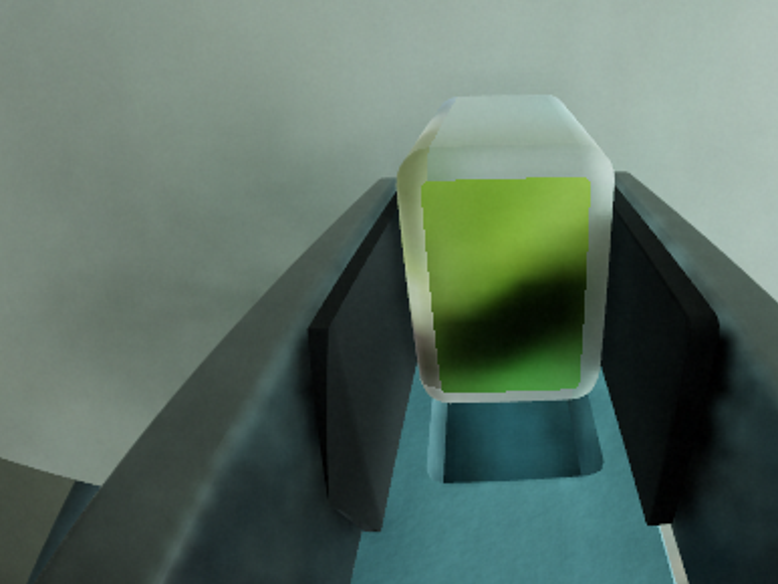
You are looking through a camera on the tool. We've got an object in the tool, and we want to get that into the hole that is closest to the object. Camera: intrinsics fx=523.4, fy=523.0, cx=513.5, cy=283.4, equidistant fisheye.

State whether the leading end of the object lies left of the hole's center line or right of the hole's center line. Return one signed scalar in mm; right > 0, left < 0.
0.0

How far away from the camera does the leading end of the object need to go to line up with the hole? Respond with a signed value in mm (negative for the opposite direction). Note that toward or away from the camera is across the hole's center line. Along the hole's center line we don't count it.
1.9

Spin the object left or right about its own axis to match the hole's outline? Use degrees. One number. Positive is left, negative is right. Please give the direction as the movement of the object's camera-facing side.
-1

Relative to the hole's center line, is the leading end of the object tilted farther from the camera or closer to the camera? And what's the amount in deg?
3 deg closer

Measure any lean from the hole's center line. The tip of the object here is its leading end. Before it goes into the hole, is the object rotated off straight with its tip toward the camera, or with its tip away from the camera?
It's rotated with its tip toward the camera.
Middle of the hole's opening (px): (508, 372)
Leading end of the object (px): (507, 317)
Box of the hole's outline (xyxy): [425, 297, 606, 483]
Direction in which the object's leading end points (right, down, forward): [0.02, 0.88, 0.47]
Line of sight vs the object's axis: 58 deg
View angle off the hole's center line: 49 deg
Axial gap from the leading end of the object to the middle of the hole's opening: 17.6 mm
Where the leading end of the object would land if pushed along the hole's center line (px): (508, 378)
